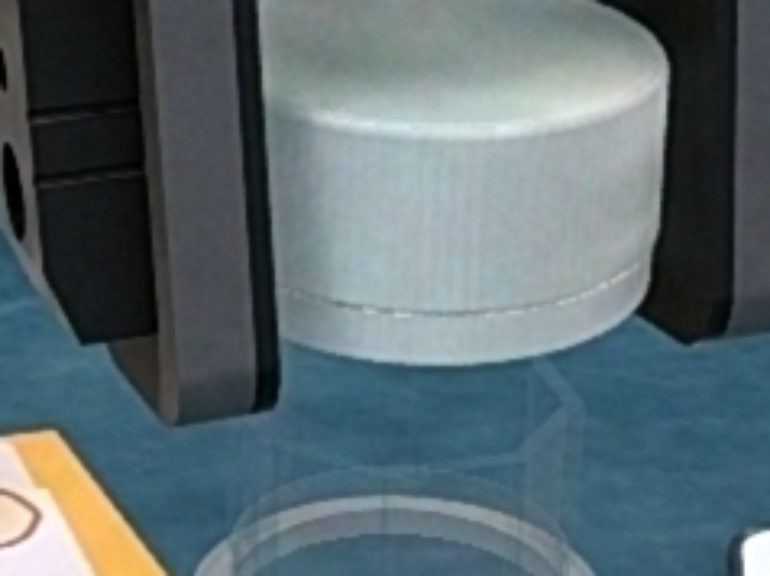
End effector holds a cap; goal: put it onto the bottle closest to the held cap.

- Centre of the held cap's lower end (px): (428, 268)
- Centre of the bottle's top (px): (404, 392)
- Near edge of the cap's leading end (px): (426, 367)
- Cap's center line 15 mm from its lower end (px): (434, 64)
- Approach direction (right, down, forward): [-0.04, 0.92, 0.39]
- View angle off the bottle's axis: 63°
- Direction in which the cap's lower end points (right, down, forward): [-0.03, 0.92, 0.40]
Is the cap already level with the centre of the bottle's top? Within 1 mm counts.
No
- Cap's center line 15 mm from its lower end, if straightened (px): (436, 63)
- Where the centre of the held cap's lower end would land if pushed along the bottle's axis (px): (423, 409)
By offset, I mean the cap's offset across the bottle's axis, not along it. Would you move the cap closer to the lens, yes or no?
No
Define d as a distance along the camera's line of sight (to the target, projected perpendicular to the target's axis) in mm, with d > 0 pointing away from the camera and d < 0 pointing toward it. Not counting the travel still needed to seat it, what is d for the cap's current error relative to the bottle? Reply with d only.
-3
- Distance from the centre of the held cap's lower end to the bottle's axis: 3 mm
